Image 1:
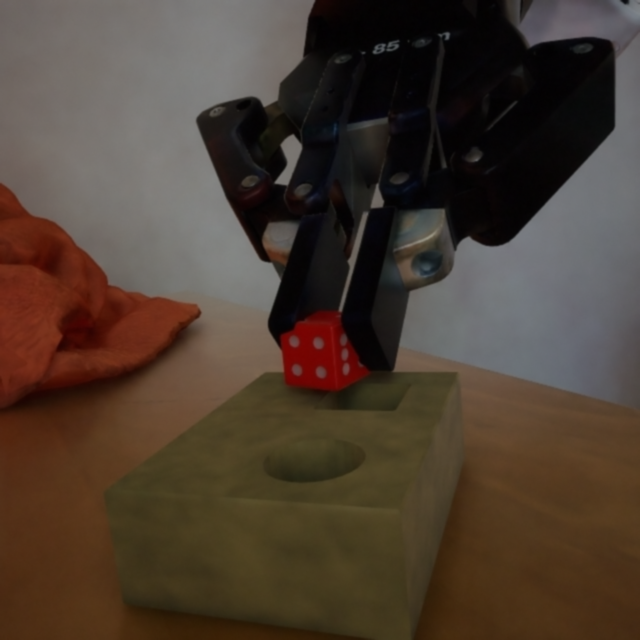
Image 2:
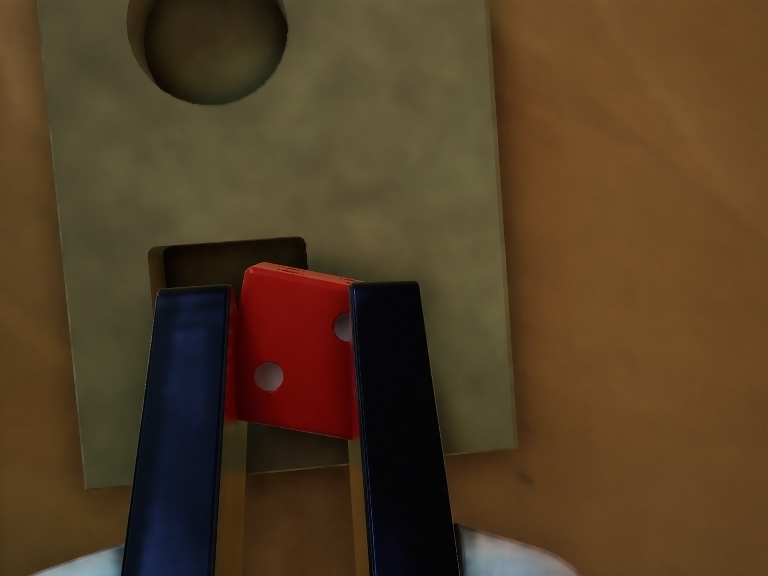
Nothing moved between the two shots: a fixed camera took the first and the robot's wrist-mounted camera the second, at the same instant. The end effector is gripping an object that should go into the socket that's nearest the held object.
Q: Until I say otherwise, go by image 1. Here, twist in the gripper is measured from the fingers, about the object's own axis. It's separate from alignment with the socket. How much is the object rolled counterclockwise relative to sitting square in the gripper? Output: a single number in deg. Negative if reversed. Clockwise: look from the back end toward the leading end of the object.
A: -12
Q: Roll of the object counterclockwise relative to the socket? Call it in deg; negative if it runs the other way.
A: -16
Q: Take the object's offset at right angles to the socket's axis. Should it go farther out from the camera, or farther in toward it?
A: Farther in toward the camera, 5 mm.
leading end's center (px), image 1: [328, 379]
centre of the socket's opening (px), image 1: [364, 396]
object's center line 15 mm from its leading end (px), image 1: [323, 319]
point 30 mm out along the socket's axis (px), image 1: [352, 269]
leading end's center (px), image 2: [310, 336]
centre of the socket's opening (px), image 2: [233, 319]
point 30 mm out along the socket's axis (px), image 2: [194, 351]
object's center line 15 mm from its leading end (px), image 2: [308, 355]
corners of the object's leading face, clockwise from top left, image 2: [258, 260], [386, 285], [361, 411], [234, 388]
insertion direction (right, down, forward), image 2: [-0.08, -0.05, 1.00]
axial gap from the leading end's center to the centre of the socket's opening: 3 mm
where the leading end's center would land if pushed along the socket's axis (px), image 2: [311, 333]
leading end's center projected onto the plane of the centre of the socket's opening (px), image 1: [329, 392]
